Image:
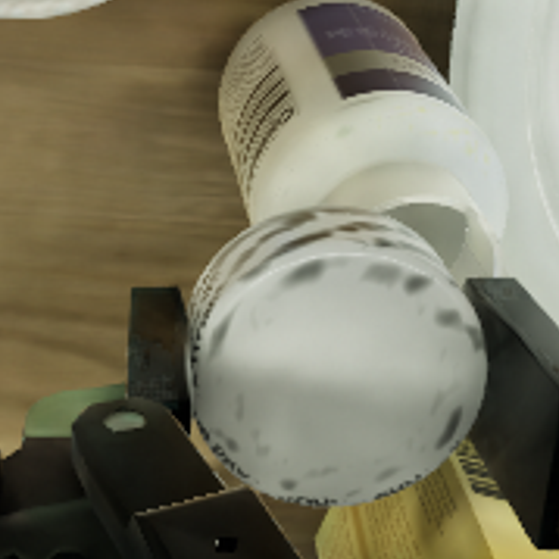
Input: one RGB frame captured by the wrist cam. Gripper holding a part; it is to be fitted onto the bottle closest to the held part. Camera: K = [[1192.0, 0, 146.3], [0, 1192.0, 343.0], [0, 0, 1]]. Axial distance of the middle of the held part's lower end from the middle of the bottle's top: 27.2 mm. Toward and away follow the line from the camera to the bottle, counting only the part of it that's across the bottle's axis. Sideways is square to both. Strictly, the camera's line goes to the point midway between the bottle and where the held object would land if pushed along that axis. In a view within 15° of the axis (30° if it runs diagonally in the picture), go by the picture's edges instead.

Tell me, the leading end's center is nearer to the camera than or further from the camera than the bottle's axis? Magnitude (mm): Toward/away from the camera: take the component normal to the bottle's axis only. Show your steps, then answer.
Leading end at (319, 329), bottle at (410, 279)
Gap along the axis ≈ 27.2 mm
Pushed straight on, it lands at (288, 237)
Its miss has a component of 85.4 px nearer to the camera
Scale that way ≈ 5.15 px/mm
Offset = 85.4 / 5.15 = 16.6 mm
So: 16.6 mm nearer
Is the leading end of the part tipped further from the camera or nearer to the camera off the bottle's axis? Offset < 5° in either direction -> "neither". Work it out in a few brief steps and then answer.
If it were straight, the part would be seen about 35° from end-on
It's seen about 26° from end-on
Its back end leans 35 - 26 = 9° nearer to the camera, so its leading end points further from the camera
So: Further
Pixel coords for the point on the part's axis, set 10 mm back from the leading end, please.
(330, 360)
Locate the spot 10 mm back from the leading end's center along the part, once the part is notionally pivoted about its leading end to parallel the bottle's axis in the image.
(333, 369)
